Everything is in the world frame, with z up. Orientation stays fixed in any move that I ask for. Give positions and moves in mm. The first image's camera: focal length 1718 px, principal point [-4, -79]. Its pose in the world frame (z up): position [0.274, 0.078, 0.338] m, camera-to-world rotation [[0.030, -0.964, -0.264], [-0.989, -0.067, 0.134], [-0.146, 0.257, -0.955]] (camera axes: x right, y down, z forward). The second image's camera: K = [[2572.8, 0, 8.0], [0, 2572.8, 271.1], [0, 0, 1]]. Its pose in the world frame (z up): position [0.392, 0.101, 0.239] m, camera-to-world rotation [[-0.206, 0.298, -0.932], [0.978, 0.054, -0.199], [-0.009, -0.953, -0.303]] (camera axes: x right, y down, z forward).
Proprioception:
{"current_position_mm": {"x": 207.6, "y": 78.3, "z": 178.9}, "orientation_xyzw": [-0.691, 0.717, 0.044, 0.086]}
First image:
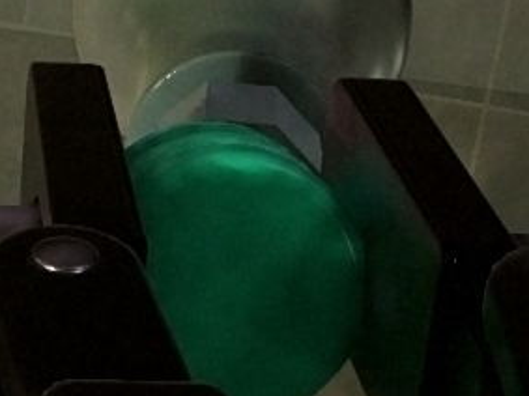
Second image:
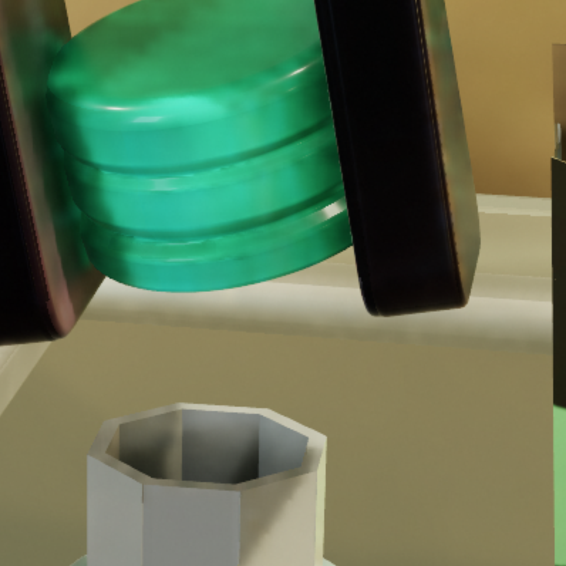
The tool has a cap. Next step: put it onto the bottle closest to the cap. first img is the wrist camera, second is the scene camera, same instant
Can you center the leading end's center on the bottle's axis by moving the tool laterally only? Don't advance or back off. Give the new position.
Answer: {"x": 203.2, "y": 75.3, "z": 178.9}
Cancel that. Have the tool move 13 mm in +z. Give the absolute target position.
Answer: {"x": 207.6, "y": 78.3, "z": 191.9}
